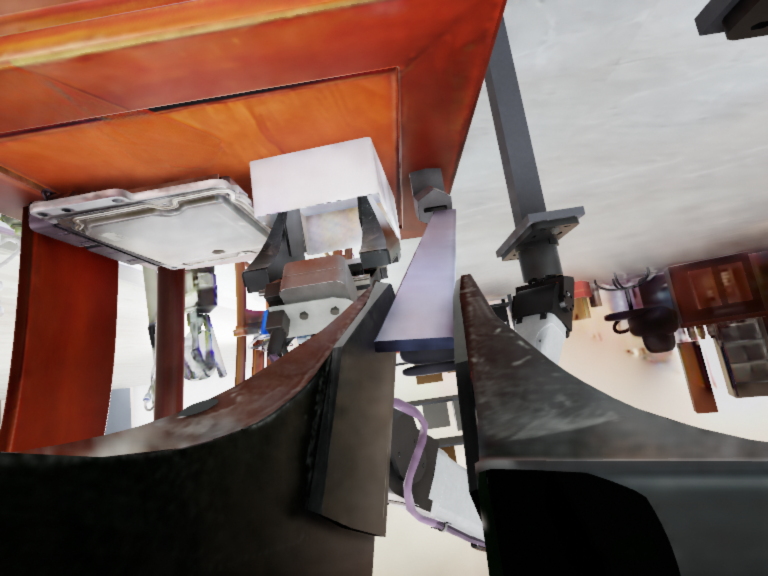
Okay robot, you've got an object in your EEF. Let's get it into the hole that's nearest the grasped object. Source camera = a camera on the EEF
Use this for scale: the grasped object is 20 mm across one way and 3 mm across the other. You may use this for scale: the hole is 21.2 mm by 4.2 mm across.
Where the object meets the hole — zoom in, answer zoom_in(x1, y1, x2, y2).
zoom_in(400, 170, 500, 270)
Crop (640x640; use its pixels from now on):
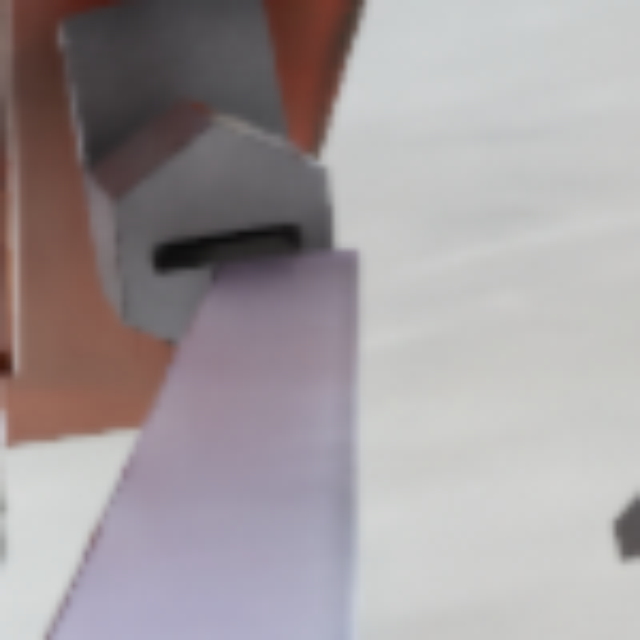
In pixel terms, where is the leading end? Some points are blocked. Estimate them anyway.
[287, 266]
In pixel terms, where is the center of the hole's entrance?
[227, 248]
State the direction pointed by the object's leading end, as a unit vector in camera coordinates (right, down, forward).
[0.16, -0.28, 0.95]
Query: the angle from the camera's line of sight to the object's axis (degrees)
6
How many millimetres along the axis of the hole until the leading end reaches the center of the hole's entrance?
Unclear when looking along the axis: roughly 0 to 27 mm. A look from the side would settle it.
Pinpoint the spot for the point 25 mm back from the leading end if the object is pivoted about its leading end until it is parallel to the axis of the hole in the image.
[321, 298]
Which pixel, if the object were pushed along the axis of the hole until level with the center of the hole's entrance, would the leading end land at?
[284, 264]
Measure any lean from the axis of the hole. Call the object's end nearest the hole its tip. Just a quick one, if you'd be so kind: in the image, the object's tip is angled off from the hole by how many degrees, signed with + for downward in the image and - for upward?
+3°
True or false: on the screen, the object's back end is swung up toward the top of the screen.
True
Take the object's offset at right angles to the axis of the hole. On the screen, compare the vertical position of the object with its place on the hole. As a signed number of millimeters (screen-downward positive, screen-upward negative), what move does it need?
-2.2 mm
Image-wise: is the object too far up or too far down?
Too far down
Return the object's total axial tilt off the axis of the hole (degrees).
12
